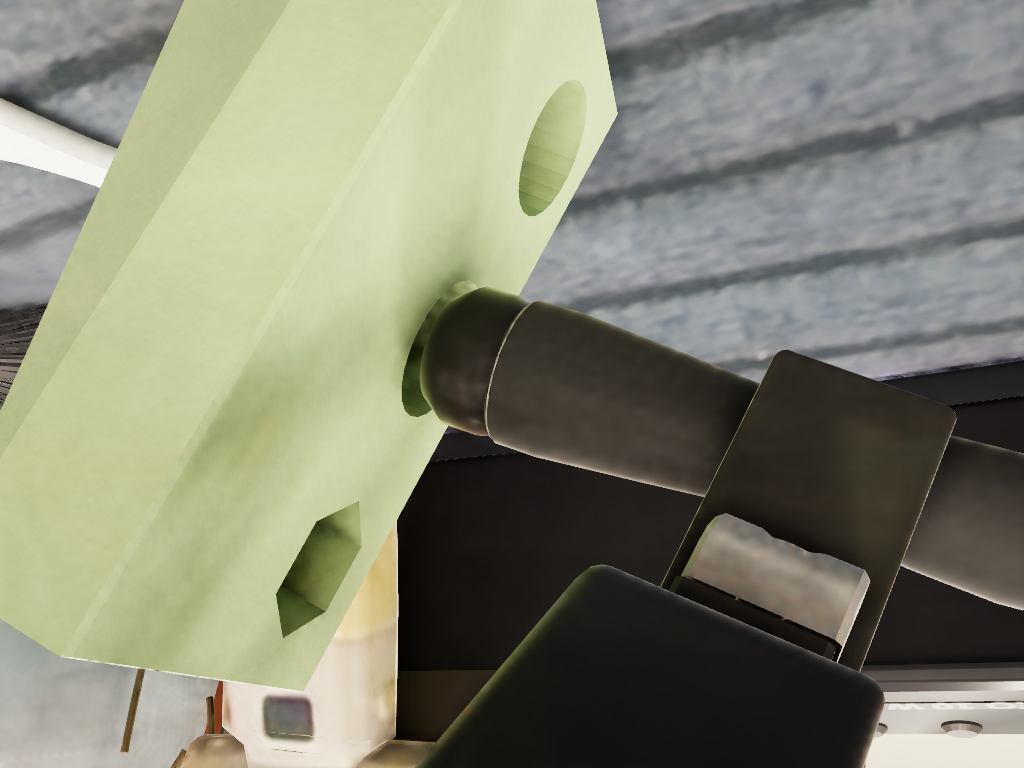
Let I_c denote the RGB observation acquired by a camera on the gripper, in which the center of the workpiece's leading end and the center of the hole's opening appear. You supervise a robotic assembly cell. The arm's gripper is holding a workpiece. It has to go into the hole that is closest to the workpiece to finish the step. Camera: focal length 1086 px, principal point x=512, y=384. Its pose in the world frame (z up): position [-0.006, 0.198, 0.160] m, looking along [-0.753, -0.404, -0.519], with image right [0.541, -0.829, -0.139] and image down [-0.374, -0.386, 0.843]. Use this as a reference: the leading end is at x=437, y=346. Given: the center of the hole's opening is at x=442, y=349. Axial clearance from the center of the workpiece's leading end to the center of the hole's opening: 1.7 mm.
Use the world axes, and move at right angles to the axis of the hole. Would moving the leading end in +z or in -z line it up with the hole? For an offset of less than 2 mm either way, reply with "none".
-z

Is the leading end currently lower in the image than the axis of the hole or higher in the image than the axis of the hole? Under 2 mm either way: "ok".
ok

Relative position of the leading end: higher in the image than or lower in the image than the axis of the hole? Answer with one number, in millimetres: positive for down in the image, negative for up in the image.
-0.1

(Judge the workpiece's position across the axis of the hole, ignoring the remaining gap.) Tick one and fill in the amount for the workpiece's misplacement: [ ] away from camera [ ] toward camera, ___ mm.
Toward camera, 6.4 mm

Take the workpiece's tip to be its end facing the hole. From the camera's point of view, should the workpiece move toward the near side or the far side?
Toward the far side.

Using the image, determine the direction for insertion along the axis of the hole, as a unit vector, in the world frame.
[-0.56, 0.74, -0.37]

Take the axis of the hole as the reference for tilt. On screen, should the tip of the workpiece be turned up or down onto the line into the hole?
up

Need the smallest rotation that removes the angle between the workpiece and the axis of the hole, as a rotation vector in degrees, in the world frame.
[-4, -4, -3]
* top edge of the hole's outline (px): x=473, y=282
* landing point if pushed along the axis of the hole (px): x=427, y=342
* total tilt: 6°
